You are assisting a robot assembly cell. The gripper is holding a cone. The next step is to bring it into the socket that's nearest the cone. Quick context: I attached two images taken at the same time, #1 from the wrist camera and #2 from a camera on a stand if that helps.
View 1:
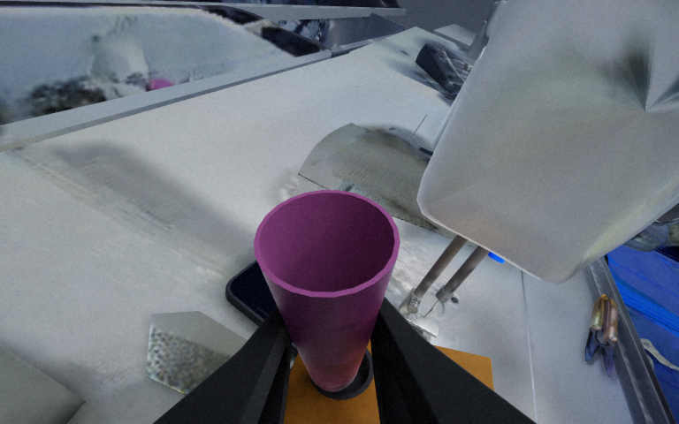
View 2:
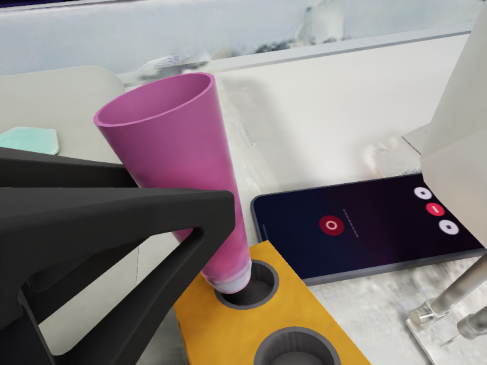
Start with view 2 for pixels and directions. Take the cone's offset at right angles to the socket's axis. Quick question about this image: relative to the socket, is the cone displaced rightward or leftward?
It's displaced leftward.

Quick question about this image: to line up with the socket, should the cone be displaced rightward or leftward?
It should be displaced rightward.

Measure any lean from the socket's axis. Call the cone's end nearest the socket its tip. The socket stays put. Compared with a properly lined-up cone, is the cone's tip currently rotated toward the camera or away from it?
The tip is rotated 6° away from the camera.

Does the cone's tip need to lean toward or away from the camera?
It needs to lean toward the camera.

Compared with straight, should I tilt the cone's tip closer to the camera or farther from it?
Closer to the camera.

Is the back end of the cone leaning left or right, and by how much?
Left, 7°

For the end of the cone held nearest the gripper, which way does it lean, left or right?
left

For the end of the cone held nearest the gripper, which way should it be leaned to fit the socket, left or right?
right
